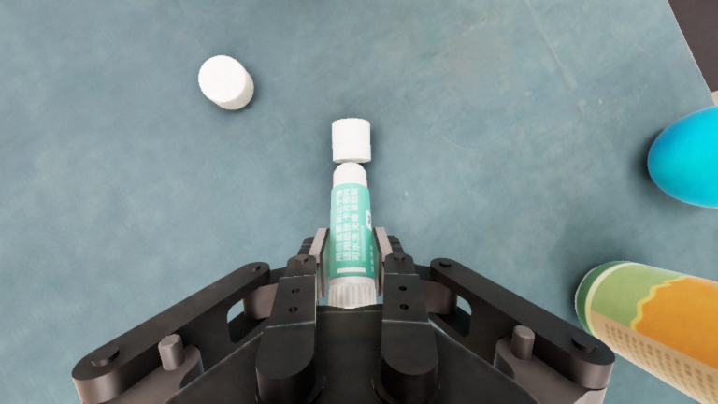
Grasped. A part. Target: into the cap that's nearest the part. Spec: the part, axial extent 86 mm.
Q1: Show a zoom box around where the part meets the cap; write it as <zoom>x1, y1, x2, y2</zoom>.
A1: <zoom>270, 140, 410, 280</zoom>
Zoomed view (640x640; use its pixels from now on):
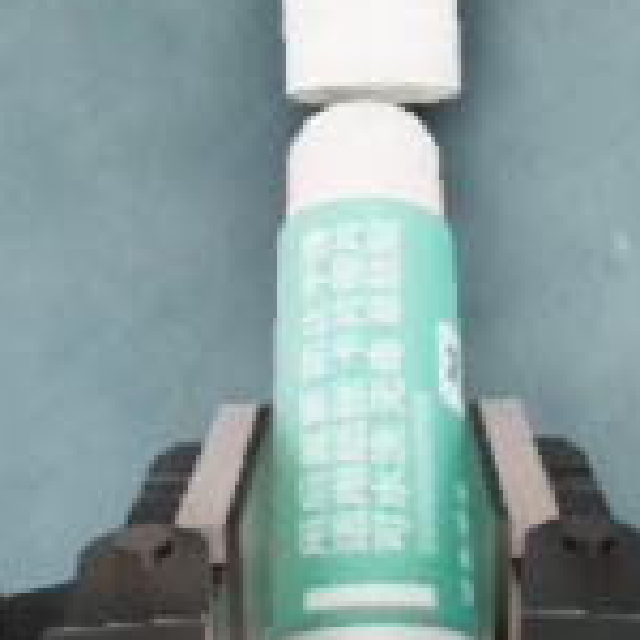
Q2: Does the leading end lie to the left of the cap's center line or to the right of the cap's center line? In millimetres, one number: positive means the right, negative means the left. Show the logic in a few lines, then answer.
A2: Leading end at [363, 139], cap at [373, 95]
Gap along the axis ≈ 6.6 mm
Pushed straight in, it lands at [362, 94]
Its miss has a component of 10.6 px to the left
Scale that way ≈ 6.88 px/mm
Offset = 10.6 / 6.88 = 1.5 mm
Answer: -1.5
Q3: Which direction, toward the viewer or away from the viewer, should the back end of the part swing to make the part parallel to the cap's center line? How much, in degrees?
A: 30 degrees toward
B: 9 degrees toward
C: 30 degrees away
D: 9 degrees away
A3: C
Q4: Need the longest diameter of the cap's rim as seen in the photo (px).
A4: 147 px
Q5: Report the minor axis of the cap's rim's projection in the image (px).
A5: 19 px
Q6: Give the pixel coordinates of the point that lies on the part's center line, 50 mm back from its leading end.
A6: [370, 471]
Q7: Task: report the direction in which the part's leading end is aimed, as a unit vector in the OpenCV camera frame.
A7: [-0.03, -0.88, 0.47]
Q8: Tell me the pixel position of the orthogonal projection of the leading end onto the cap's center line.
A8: [374, 140]
